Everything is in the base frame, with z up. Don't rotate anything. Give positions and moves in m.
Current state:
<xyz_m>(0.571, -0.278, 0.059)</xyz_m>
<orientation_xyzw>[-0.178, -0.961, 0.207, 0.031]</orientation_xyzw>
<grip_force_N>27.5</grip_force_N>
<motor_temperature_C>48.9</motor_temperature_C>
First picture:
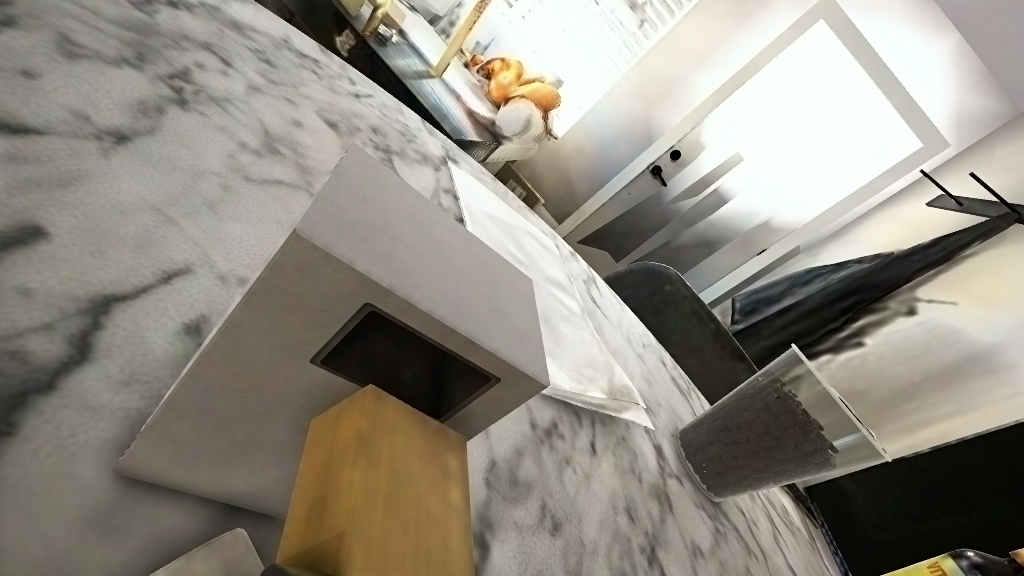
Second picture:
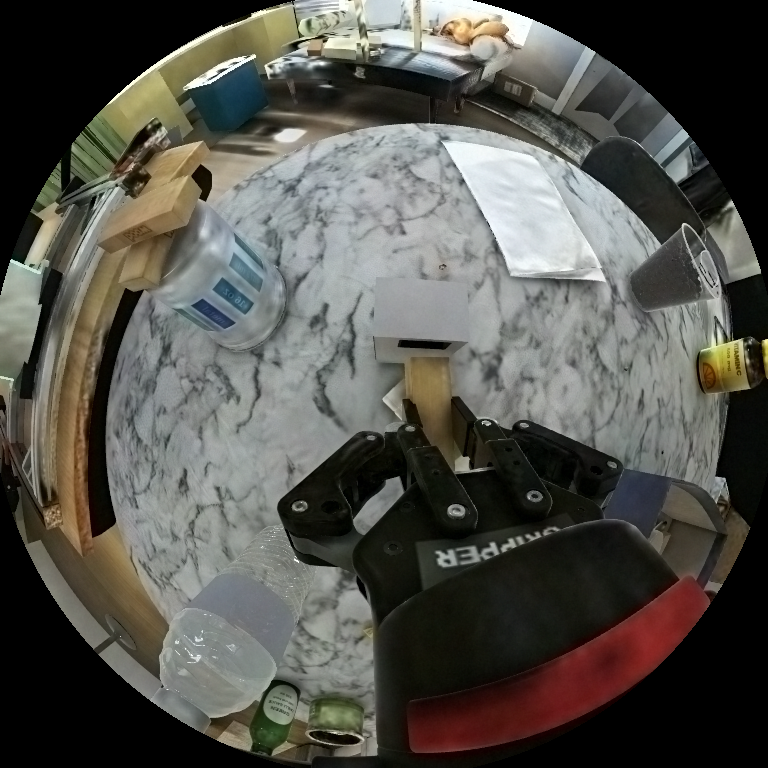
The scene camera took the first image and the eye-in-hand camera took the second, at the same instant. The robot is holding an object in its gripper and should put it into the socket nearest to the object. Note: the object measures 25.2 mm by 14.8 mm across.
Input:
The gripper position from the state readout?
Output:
(0.571, -0.278, 0.059)

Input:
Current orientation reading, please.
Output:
[-0.178, -0.961, 0.207, 0.031]
